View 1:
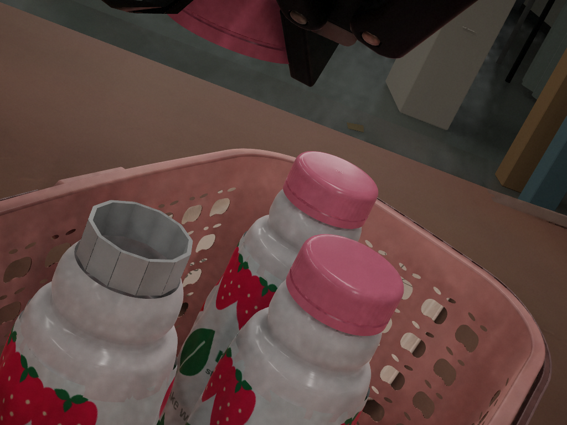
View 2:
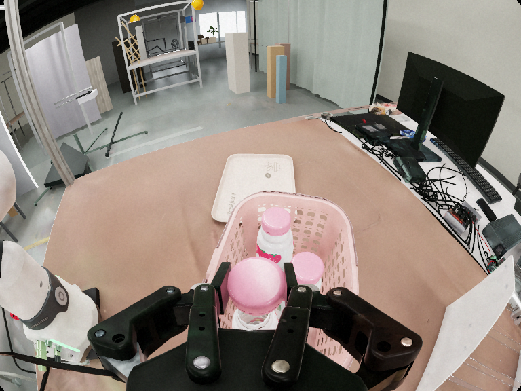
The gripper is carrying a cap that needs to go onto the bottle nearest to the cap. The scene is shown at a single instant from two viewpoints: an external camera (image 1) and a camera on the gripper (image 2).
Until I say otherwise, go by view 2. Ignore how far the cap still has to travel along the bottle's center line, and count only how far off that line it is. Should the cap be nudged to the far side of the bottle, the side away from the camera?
Yes
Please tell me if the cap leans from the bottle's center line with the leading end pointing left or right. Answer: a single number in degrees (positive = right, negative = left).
1
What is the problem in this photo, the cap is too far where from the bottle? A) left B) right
B
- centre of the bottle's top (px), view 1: (141, 229)
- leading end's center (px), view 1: (232, 31)
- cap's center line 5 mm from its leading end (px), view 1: (239, 14)
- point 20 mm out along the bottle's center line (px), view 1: (162, 176)
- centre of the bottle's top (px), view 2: (253, 310)
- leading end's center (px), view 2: (257, 289)
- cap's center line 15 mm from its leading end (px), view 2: (256, 281)
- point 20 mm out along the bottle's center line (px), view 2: (252, 304)
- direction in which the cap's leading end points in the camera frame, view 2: [0.04, 0.74, 0.68]
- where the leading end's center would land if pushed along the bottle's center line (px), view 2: (259, 316)
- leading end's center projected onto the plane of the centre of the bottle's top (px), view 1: (148, 245)
